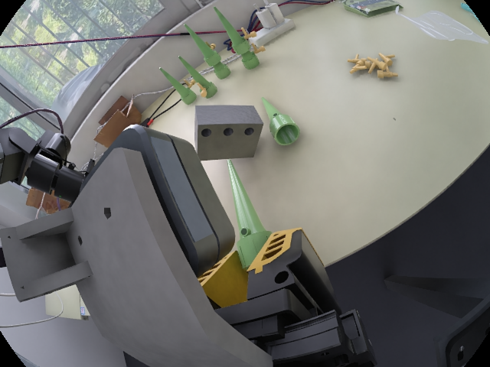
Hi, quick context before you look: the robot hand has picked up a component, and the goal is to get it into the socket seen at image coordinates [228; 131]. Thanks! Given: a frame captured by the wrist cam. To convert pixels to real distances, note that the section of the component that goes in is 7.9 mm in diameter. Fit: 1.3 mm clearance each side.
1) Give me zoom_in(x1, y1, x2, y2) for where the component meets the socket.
zoom_in(190, 90, 290, 190)
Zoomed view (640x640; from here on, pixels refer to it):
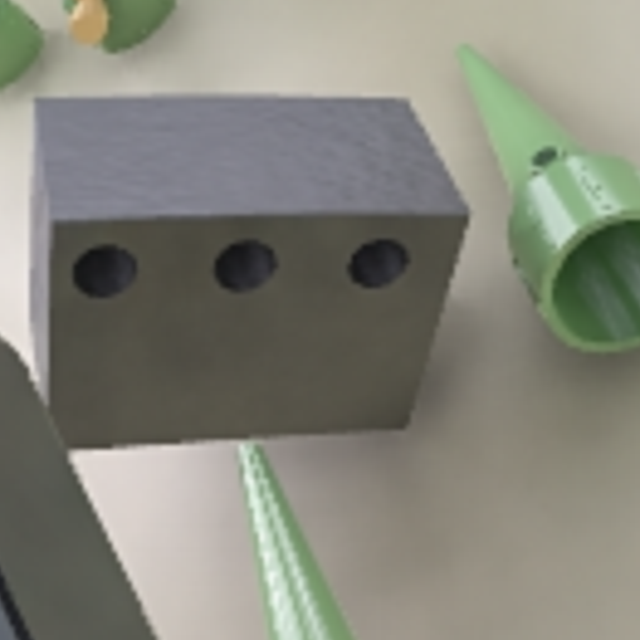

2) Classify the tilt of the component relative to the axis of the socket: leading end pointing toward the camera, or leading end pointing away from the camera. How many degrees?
toward, 0.6°

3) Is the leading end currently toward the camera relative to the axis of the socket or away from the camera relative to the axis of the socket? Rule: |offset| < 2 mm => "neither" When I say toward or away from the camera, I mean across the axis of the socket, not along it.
away

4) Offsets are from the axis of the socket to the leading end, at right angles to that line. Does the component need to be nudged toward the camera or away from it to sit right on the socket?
Toward it

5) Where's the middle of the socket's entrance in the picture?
(245, 266)

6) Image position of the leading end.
(247, 446)

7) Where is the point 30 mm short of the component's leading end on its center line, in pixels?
(296, 599)

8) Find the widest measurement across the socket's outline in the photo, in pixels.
65 px

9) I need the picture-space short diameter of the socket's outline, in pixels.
49 px

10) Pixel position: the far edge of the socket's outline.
(251, 289)

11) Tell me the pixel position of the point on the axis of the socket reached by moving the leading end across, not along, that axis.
(279, 373)

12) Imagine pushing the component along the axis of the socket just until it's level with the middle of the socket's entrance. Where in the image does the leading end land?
(217, 337)
